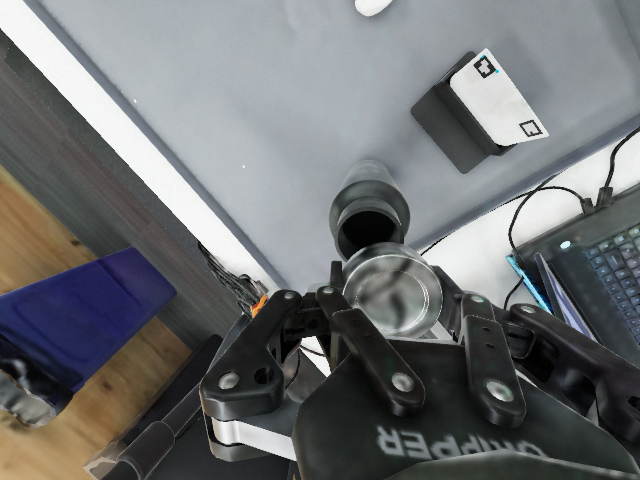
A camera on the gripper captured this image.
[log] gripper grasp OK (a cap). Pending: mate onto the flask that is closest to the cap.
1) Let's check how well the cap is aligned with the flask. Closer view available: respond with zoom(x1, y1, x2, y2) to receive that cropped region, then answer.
zoom(260, 180, 480, 400)
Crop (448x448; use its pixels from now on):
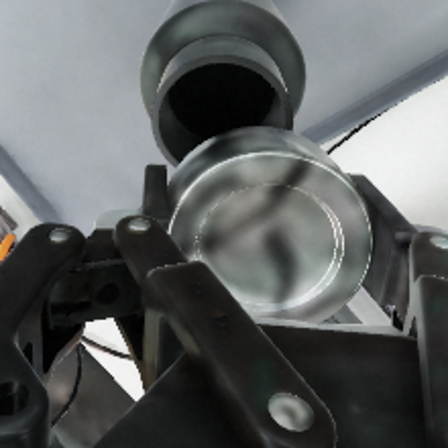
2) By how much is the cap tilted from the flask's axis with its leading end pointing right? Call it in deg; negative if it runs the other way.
-6.2
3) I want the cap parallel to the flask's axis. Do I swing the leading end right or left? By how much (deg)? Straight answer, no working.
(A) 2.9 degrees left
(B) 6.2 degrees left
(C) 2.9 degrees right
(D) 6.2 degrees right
D
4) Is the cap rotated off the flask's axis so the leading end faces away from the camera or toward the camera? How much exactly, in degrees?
4.8 degrees away
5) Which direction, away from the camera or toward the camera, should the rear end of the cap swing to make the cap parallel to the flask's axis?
Away
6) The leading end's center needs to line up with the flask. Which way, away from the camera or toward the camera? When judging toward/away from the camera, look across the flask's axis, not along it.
Toward
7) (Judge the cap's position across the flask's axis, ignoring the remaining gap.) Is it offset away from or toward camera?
Away
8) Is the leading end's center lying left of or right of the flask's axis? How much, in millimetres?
8.6 mm right
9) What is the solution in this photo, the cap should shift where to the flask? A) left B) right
A
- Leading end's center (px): [253, 212]
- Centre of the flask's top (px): [220, 123]
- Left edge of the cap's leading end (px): [163, 220]
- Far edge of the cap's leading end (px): [260, 290]
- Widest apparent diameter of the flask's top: 143 px
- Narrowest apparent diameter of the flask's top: 130 px
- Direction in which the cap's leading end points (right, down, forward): [0.08, -0.29, 0.96]
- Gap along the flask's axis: 25.9 mm
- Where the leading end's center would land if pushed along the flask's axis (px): [249, 173]
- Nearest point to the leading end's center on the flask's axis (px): [221, 155]
